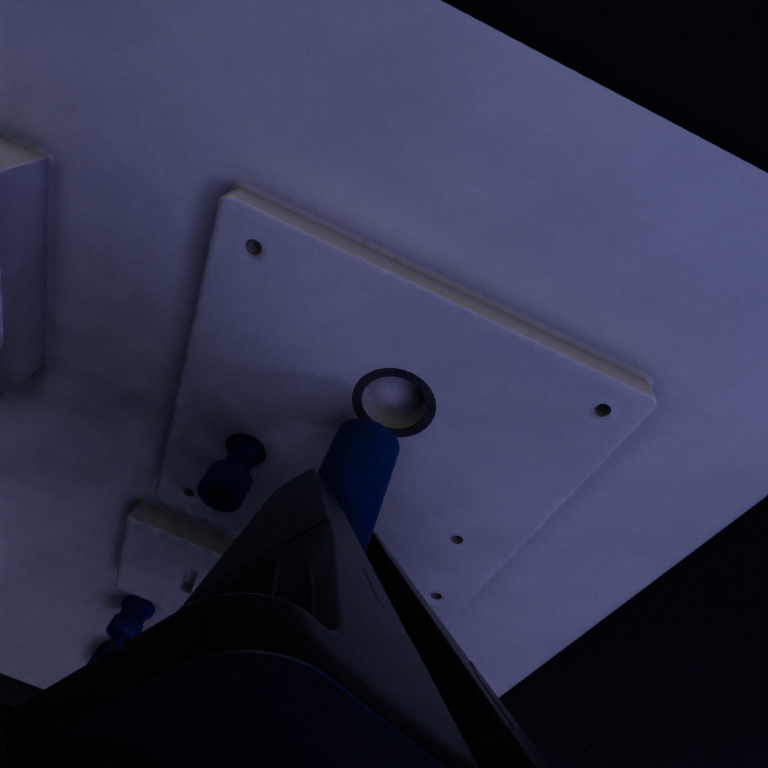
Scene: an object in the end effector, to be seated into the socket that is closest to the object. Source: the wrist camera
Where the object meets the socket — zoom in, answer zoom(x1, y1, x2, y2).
zoom(270, 320, 490, 540)
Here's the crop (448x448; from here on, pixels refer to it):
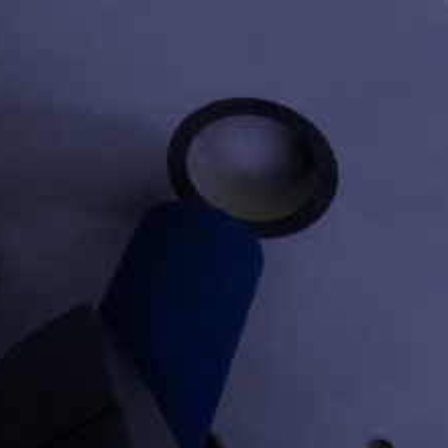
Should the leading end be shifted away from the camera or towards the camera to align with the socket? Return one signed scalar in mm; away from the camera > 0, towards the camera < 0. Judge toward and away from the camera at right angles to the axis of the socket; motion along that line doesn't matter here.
-4.0
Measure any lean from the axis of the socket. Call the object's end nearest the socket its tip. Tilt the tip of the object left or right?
Left
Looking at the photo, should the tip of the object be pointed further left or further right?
It should be pointed further left.
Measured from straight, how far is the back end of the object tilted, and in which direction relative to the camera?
8.4°, away from the camera
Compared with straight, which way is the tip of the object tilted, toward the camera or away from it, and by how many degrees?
Toward the camera, 8.4°
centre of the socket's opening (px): [251, 171]
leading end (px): [200, 246]
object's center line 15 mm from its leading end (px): [161, 343]
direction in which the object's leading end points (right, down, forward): [0.26, -0.64, 0.72]
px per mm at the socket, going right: 7.8
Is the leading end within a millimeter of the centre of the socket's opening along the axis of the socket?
no
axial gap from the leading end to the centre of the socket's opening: 11.8 mm
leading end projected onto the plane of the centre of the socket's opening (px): [218, 187]
